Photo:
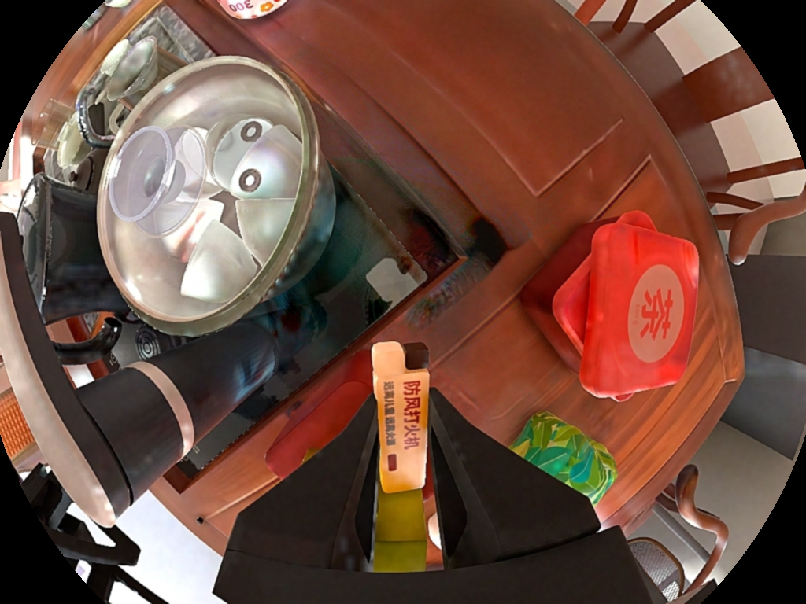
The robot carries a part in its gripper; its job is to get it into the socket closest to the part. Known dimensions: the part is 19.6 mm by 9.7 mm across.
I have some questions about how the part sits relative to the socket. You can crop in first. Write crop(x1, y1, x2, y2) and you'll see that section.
crop(300, 344, 560, 604)
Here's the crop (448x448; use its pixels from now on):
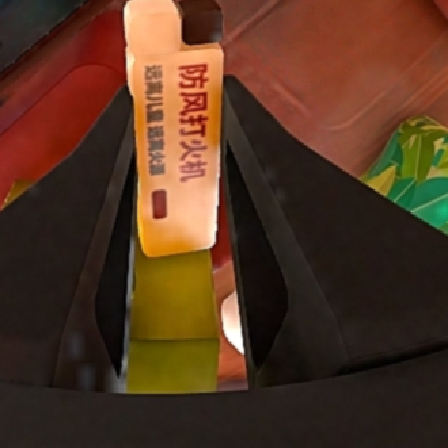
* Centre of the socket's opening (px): x=91, y=281
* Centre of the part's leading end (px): x=176, y=242
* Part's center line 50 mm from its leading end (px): x=174, y=95
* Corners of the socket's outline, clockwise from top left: x=51, y=262, x=137, y=266, x=134, y=300, x=42, y=294
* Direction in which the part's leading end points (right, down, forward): [0.01, 0.97, 0.24]
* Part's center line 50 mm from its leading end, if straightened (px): x=175, y=82
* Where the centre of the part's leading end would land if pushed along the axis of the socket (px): x=176, y=245

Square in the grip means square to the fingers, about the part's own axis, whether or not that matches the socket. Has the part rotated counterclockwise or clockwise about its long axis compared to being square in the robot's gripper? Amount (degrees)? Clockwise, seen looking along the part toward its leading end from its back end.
Counterclockwise, 10°

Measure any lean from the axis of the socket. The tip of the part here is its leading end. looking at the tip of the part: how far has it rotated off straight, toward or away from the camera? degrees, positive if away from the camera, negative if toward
+7°

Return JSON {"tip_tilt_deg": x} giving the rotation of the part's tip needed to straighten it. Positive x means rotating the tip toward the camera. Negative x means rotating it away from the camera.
{"tip_tilt_deg": 7}

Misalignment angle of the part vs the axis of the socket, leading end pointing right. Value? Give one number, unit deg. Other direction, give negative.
1

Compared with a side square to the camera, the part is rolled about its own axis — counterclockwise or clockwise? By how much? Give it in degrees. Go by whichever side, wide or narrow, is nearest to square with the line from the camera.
Counterclockwise, 11°

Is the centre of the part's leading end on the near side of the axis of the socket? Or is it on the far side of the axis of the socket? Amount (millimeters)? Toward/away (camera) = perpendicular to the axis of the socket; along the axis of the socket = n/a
Far side, 13 mm

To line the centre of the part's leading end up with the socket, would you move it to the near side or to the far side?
Near side

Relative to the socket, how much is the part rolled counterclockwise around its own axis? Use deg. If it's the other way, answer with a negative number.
11

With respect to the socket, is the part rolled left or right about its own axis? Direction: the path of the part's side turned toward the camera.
Right
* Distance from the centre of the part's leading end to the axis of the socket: 26 mm
